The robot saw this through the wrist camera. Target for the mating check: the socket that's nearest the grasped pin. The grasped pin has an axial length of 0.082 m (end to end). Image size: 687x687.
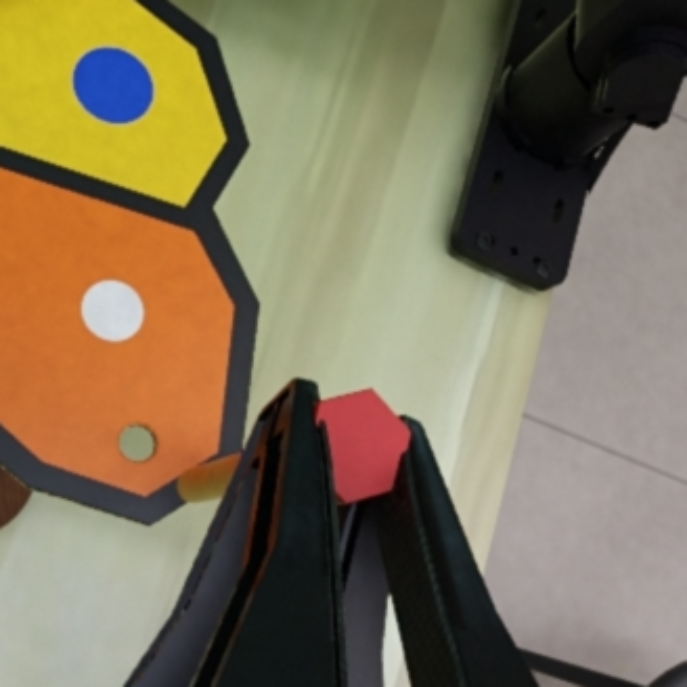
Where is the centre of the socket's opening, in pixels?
(137, 442)
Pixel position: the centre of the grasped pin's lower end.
(192, 486)
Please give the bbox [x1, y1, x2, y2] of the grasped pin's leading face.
[175, 468, 209, 503]
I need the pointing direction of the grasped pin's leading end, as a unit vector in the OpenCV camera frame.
[-0.30, 0.06, 0.95]
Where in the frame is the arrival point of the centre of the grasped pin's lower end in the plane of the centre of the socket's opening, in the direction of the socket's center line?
(164, 501)
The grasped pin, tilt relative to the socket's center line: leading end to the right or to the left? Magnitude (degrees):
left, 3 degrees
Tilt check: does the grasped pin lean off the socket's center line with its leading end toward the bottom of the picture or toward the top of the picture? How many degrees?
up, 4 degrees
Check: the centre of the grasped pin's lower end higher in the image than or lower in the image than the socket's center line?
lower
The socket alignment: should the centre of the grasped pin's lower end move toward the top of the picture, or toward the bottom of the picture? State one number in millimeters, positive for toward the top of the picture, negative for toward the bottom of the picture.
14.9
